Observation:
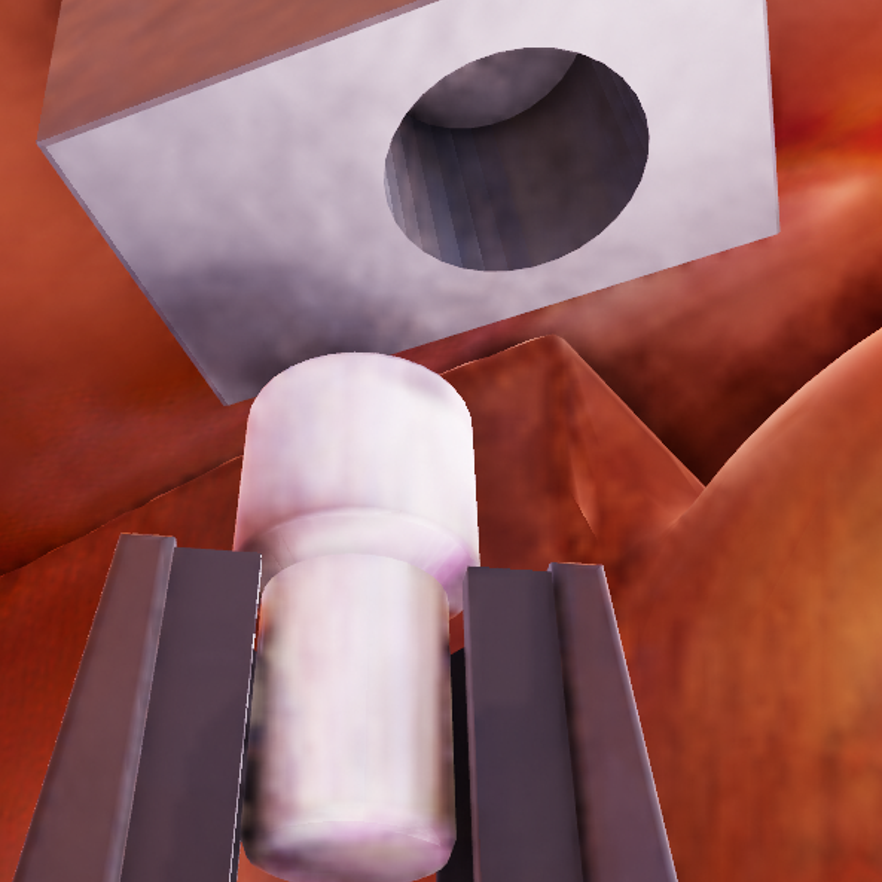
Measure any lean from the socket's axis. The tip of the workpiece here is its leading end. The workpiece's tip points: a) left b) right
b
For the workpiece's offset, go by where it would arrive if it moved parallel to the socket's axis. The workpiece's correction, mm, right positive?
21.3 mm
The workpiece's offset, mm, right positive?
-21.3 mm
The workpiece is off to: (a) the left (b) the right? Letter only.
a
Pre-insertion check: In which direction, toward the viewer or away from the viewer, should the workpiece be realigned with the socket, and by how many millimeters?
Toward the viewer, 18.8 mm
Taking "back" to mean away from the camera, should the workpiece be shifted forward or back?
forward
